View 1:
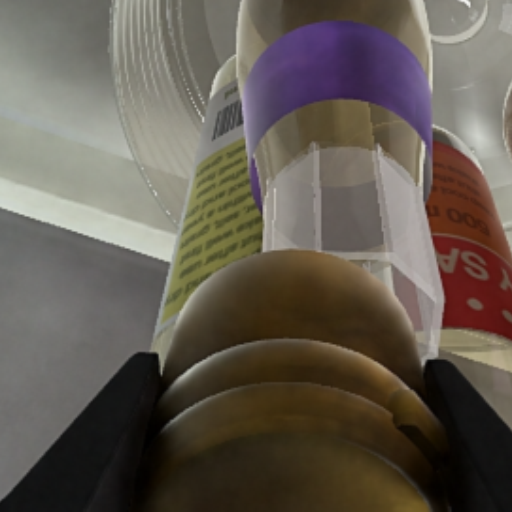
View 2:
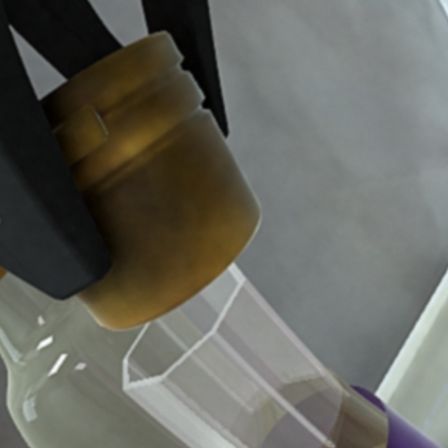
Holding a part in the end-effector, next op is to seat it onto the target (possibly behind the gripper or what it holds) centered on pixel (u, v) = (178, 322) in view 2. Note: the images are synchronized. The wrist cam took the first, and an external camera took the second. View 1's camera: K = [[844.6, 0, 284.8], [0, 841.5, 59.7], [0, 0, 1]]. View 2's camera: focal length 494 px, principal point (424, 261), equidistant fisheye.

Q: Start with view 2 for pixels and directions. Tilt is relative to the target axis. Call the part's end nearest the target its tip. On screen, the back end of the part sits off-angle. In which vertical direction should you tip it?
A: Down
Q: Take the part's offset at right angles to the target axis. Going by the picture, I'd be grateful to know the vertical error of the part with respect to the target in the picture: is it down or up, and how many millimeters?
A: Up, 7 mm
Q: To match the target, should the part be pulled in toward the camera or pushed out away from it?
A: Pulled in
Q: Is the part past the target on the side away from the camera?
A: Yes
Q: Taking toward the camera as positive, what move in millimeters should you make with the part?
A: 4 mm
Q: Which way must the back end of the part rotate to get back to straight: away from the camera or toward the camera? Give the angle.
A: Away from the camera, 6.4°
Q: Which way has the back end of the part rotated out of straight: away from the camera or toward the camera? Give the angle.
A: Toward the camera, 6.4°
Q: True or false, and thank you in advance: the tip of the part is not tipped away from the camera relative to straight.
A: False
